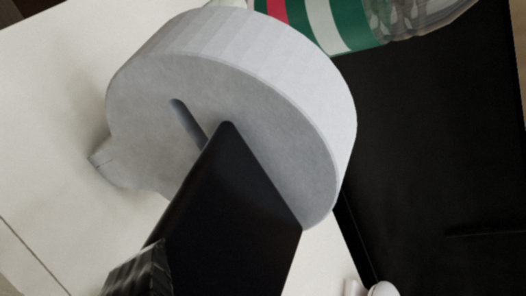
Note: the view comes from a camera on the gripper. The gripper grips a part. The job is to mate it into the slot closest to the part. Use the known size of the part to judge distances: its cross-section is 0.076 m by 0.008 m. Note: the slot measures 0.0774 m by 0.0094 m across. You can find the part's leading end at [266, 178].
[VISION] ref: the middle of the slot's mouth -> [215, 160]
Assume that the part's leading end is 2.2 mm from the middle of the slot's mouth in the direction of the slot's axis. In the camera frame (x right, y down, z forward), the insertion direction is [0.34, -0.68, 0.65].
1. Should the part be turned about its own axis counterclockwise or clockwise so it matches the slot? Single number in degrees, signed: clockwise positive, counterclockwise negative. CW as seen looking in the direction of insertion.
2

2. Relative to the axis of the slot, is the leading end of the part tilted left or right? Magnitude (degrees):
0 degrees

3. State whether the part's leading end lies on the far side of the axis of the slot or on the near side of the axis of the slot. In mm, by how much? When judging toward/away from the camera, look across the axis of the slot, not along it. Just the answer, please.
near side, 9.9 mm

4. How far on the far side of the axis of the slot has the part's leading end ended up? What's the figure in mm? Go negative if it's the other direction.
-9.9

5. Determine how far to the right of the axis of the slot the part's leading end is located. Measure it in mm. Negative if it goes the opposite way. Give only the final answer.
25.5

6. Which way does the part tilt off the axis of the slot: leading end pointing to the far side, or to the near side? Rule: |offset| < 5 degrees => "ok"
ok

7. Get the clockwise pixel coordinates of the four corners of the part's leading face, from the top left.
[220, 120], [232, 117], [304, 226], [293, 227]

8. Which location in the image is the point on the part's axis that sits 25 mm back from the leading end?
[247, 220]

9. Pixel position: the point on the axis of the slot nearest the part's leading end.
[213, 164]

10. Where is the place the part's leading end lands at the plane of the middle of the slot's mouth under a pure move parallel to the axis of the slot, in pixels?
[267, 174]

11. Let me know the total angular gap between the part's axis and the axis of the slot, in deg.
1 degree
